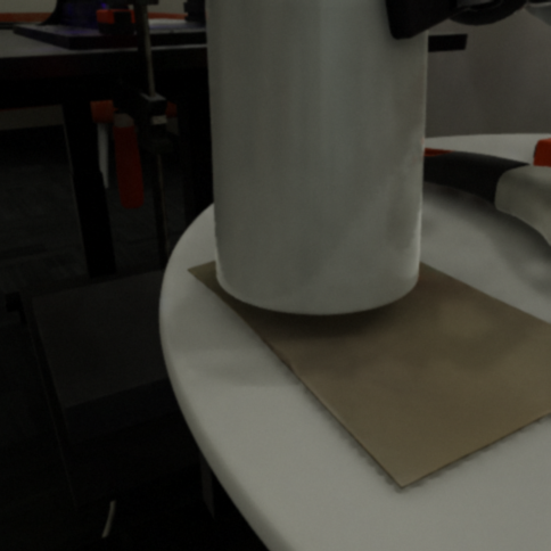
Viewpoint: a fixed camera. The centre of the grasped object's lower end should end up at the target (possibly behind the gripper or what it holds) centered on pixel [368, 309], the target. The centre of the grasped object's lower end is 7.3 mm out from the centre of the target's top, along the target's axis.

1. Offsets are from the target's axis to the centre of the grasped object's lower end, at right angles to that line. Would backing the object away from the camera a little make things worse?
Yes
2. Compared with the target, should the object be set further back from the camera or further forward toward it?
Further forward
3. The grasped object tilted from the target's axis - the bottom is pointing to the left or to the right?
right
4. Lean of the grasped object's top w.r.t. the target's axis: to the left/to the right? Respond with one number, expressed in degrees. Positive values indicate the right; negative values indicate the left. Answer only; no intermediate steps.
-2
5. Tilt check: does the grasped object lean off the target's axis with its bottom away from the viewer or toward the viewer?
toward
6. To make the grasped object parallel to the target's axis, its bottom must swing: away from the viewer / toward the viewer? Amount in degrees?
away, 3°
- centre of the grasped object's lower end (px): [314, 272]
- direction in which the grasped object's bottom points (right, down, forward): [0.03, 0.91, 0.41]
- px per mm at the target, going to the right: 2.4
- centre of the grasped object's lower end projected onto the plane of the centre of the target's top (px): [314, 286]
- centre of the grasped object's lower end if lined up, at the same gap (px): [370, 293]
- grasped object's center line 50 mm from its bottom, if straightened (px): [318, 164]
